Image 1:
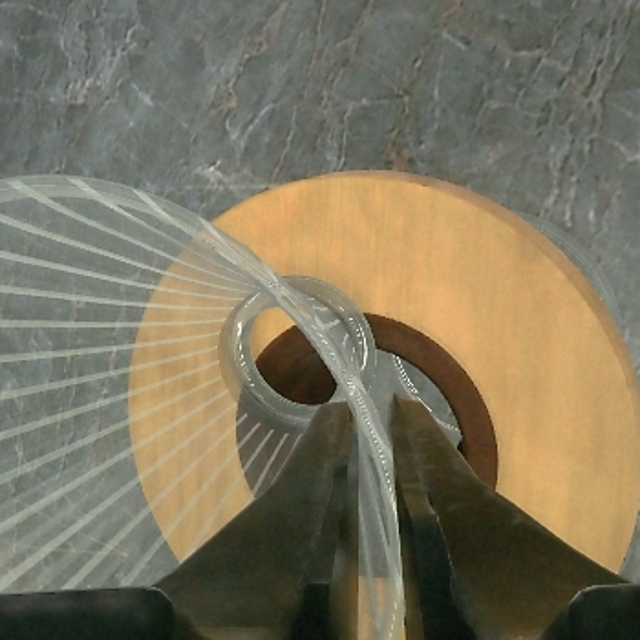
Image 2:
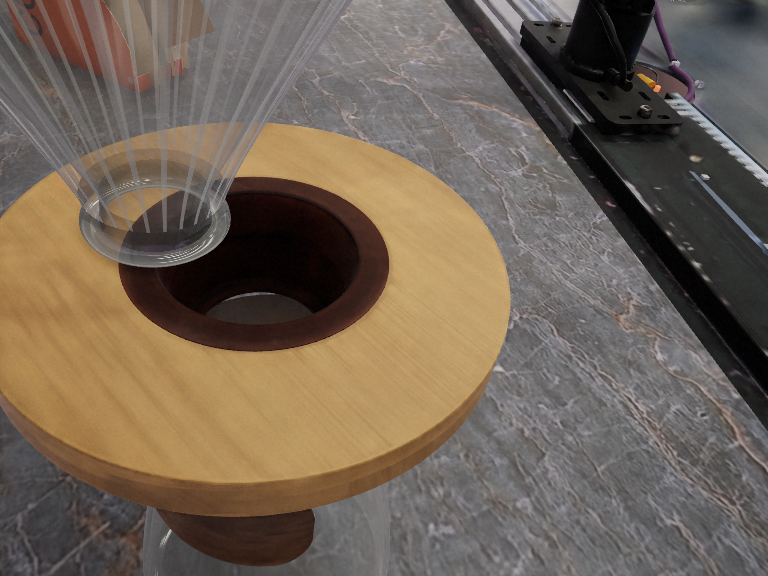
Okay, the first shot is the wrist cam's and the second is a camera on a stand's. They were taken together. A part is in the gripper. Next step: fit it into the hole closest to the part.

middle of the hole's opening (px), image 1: (360, 448)
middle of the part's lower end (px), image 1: (304, 349)
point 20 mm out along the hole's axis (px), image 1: (324, 483)
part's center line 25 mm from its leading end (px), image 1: (254, 386)
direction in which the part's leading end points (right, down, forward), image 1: [0.32, -0.26, 0.91]
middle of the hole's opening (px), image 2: (258, 250)
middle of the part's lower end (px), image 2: (157, 221)
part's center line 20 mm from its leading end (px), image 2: (150, 149)
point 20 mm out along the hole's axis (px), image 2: (258, 179)
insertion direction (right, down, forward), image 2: [-0.12, 0.72, 0.68]
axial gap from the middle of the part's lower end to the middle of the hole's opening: 1.3 mm
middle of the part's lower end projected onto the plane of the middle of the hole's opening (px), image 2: (158, 225)
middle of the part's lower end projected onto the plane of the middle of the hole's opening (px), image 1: (307, 347)
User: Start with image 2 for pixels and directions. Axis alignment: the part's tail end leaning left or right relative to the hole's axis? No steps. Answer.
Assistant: right
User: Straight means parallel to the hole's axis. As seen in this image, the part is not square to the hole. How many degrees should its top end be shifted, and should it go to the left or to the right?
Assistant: 2 degrees, to the left
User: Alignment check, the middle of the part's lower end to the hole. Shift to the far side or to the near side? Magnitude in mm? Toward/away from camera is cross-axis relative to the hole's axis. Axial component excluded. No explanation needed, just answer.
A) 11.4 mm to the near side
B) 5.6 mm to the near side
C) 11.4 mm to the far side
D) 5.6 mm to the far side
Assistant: A
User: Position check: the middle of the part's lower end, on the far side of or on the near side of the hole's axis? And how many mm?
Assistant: far side, 11.4 mm
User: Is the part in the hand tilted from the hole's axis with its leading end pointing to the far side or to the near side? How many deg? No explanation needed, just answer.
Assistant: far side, 1 degree
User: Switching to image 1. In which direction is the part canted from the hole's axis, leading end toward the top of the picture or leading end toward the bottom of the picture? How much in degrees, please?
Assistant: up, 2 degrees
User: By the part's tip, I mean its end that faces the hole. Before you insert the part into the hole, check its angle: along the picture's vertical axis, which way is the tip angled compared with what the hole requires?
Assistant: Up
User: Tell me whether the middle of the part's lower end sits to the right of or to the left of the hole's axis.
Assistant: left
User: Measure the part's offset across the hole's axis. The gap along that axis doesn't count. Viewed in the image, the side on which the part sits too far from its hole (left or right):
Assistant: Left
